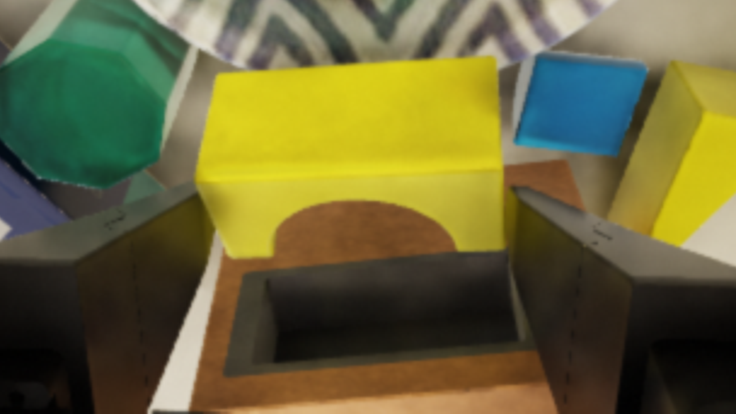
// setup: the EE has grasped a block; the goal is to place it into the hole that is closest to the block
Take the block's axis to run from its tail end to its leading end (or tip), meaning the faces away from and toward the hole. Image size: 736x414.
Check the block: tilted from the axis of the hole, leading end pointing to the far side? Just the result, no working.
yes

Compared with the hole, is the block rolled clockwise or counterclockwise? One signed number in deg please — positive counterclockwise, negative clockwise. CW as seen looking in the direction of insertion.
-5

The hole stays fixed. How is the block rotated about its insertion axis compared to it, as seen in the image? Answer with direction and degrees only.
clockwise 5 degrees

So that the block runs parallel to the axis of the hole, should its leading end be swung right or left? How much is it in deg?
left, 2°

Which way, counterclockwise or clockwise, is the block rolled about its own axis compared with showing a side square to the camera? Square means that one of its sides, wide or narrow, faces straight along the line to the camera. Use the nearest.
clockwise
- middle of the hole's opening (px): [385, 307]
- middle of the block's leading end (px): [367, 199]
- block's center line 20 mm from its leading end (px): [354, 146]
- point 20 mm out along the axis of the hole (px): [374, 238]
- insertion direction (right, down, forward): [0.16, 0.89, 0.43]
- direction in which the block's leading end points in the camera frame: [0.18, 0.67, 0.72]
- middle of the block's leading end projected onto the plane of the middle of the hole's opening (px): [384, 305]
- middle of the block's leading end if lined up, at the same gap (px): [368, 201]
